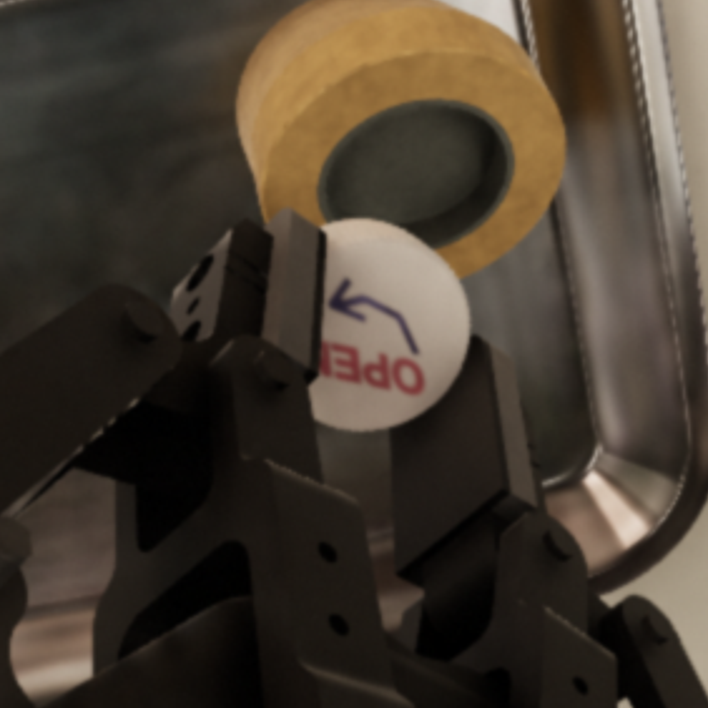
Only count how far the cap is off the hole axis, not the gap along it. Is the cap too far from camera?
No

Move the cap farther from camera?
Yes

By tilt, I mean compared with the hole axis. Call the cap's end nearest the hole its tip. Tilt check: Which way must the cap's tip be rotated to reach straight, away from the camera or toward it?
The tip must be rotated 25.5° toward the camera.

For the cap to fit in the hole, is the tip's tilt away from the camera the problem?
Yes

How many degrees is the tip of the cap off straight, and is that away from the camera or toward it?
25.5°, away from the camera

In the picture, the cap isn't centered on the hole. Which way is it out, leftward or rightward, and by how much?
Leftward, 17 mm

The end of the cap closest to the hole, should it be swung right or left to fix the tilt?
It should be swung right.

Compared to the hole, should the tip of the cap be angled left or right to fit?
Right.
